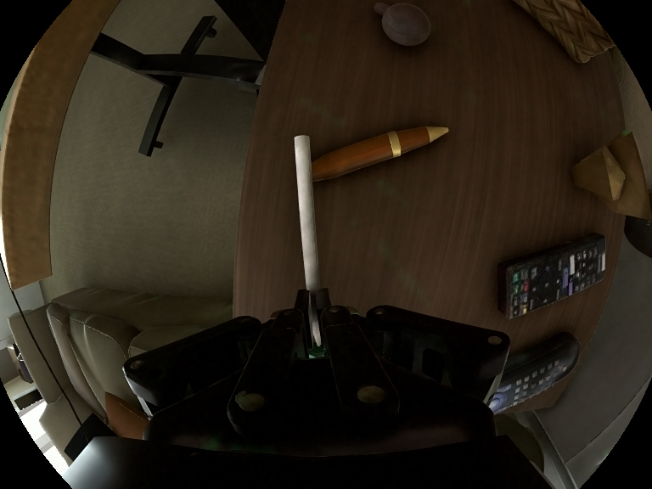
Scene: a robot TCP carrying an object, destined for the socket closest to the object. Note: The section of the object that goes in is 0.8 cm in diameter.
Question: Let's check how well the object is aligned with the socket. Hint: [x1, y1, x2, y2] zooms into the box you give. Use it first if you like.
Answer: [270, 290, 370, 390]
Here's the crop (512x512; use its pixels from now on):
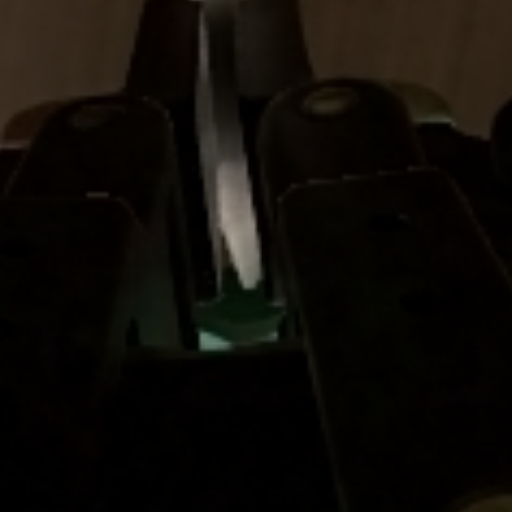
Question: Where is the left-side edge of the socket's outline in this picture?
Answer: (205, 303)
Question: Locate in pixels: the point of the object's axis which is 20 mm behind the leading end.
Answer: (236, 142)
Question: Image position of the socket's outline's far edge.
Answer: (245, 277)
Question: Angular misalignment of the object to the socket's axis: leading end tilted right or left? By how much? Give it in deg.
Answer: 0°
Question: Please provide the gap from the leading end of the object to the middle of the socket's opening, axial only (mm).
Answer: 1.2
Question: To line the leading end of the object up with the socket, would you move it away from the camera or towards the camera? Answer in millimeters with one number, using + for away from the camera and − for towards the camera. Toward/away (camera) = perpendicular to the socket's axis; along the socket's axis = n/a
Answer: -2.0
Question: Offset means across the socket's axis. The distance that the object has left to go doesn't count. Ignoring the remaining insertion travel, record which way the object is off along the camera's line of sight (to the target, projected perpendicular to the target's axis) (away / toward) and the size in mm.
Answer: Away, 2.0 mm
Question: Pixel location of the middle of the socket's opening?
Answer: (247, 299)
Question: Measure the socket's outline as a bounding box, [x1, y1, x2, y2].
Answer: [205, 277, 289, 323]
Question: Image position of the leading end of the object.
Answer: (249, 283)
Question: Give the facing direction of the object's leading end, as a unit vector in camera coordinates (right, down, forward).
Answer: [0.07, 0.99, 0.13]
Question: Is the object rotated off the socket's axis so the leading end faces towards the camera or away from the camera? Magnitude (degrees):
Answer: 2° towards
